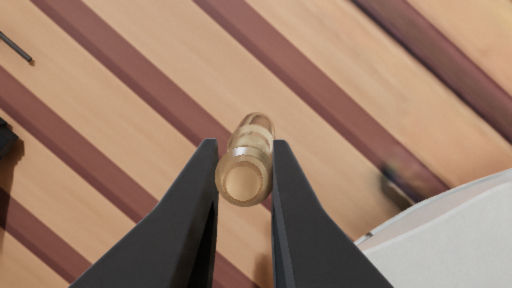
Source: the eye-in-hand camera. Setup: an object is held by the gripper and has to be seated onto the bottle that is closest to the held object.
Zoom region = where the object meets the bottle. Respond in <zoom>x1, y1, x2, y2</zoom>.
<zoom>170, 100, 300, 230</zoom>
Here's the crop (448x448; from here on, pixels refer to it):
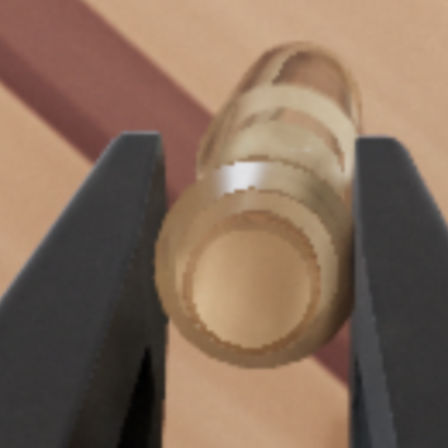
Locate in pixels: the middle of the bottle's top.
[275, 190]
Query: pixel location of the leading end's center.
[262, 250]
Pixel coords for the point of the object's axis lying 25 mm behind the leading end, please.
[252, 281]
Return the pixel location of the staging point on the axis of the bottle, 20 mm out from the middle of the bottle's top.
[261, 237]
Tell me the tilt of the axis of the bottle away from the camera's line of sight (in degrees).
9°
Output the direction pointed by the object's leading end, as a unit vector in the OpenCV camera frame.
[0.01, -0.02, 1.00]
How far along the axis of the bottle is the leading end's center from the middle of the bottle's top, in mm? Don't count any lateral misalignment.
Unclear from nearly end-on: roughly 0 to 7 mm. A side view would settle it.
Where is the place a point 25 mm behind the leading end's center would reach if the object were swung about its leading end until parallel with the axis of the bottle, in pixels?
[239, 326]
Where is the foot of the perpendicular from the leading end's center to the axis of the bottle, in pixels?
[274, 196]
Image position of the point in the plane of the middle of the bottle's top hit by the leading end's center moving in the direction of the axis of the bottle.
[264, 243]
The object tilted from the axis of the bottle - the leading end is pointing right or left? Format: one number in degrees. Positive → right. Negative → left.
-2
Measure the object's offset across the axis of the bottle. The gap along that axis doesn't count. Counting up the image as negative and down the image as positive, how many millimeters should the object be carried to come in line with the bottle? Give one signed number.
-4.0 mm
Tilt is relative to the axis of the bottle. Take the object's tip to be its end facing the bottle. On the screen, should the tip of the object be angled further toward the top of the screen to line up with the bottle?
Yes
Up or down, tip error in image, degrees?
Down 6°
